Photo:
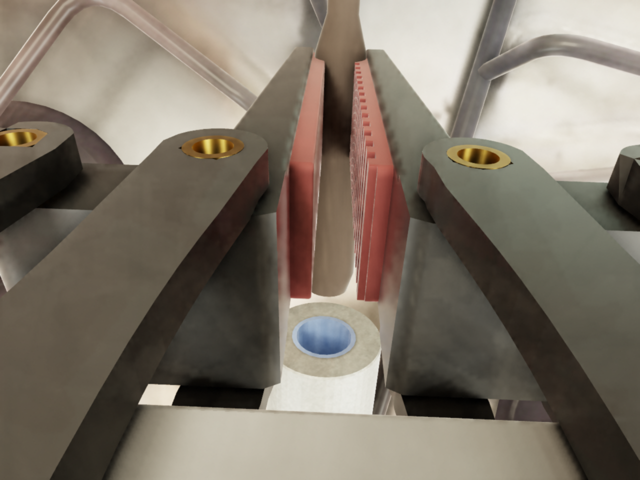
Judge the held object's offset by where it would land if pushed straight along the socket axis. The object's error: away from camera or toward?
Away from the camera.
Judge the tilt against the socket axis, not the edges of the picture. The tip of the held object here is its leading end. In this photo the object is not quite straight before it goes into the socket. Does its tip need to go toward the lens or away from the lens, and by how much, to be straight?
Away from the lens, 2°
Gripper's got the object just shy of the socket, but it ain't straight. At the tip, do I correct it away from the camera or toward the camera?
Away
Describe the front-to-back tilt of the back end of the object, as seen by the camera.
Leaning away from the camera
